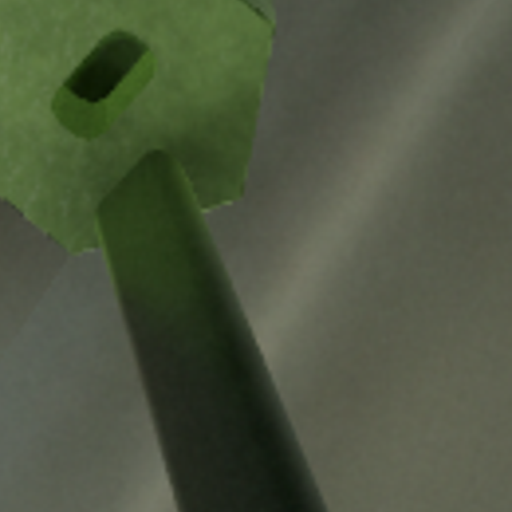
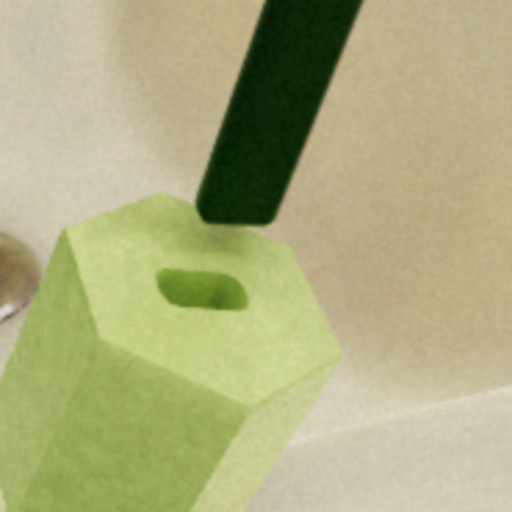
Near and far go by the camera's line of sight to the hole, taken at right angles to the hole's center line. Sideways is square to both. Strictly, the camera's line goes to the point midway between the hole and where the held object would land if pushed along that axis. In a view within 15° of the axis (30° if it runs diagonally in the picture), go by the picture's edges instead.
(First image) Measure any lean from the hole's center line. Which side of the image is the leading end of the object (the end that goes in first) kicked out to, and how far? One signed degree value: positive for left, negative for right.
5°
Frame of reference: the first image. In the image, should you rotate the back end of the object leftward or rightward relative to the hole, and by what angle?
Leftward, 5°
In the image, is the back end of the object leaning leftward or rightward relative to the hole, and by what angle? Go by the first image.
Rightward, 5°
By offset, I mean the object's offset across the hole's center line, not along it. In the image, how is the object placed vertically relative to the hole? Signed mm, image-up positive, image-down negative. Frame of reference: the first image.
-9 mm
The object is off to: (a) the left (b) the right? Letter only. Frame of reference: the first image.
b
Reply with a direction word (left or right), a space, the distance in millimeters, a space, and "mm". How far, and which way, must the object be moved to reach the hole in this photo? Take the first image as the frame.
left 3 mm
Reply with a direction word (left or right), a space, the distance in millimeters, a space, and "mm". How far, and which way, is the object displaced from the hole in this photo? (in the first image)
right 3 mm
